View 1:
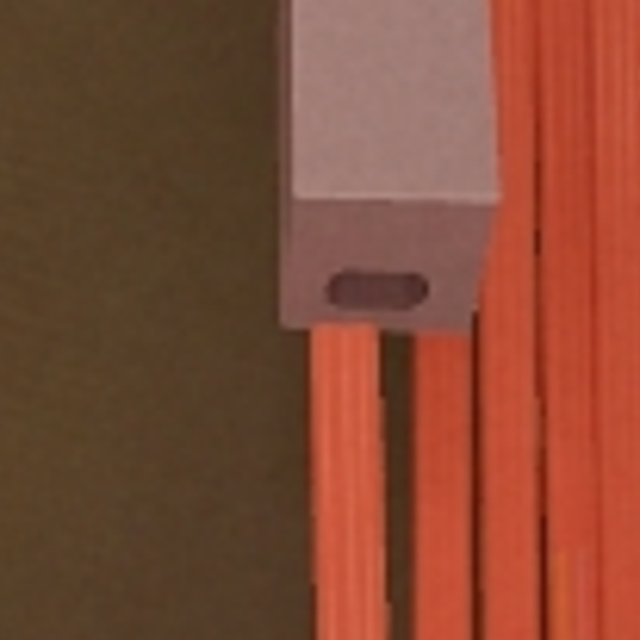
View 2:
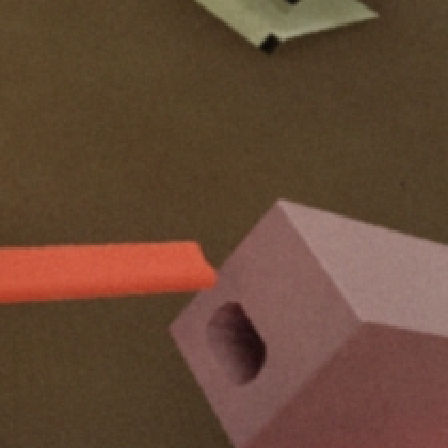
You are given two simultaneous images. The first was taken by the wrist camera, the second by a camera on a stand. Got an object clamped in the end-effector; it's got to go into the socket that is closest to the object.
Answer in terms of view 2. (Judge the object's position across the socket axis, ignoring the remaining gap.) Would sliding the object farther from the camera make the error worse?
No
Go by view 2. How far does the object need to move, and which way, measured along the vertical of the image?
8.4 mm toward the bottom
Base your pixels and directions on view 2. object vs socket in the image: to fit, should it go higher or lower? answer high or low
low
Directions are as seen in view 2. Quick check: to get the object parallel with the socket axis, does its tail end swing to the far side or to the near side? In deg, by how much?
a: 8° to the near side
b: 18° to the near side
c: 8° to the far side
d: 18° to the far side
a
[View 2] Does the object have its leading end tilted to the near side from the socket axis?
yes
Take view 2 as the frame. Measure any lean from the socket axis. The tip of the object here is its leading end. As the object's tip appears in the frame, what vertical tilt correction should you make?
Tip tilted down
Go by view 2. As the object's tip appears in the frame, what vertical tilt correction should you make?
Tip tilted down
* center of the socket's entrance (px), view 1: (376, 290)
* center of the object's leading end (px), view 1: (344, 329)
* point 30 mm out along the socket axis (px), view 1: (384, 549)
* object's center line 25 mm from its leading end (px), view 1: (350, 578)
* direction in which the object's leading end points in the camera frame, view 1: [-0.02, -0.96, 0.26]
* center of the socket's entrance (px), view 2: (235, 343)
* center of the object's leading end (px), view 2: (201, 265)
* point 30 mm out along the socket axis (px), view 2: (45, 314)
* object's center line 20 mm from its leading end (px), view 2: (53, 272)
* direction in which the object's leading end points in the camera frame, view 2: [0.83, 0.02, 0.56]
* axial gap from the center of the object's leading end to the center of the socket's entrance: 9.8 mm
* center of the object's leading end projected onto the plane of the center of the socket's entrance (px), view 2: (256, 277)
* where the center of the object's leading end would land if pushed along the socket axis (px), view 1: (342, 246)
